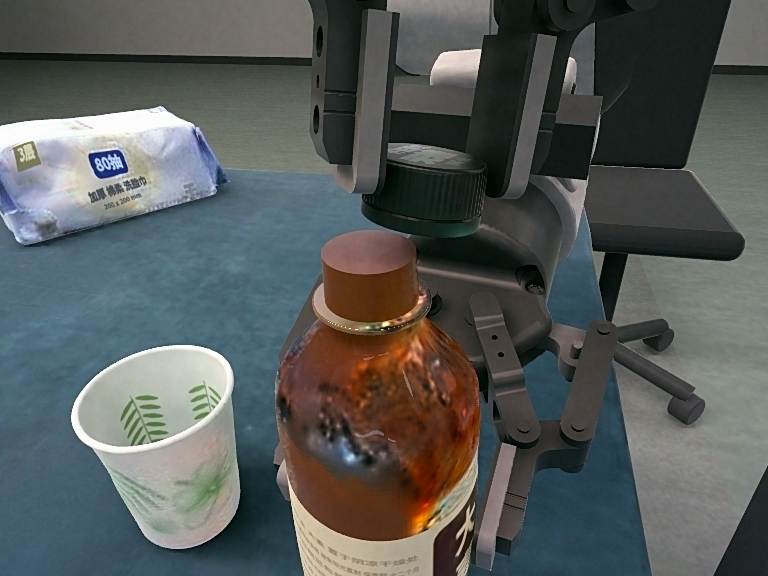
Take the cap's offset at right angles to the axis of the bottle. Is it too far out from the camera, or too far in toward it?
Too far out from the camera, 2.3 mm.

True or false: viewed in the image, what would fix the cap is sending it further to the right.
False

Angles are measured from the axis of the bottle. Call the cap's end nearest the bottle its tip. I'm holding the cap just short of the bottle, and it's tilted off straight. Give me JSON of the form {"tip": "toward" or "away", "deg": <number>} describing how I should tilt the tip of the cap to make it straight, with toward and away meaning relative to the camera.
{"tip": "away", "deg": 7}

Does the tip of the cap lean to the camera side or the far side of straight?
It leans to the camera side, by 7°.

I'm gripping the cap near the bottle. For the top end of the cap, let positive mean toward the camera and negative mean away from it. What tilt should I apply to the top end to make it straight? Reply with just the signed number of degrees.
7

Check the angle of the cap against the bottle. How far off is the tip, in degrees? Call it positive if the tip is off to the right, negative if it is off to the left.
-8°

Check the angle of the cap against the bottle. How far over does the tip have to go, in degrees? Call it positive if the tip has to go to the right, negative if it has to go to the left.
+8°

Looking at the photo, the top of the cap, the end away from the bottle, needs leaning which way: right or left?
left
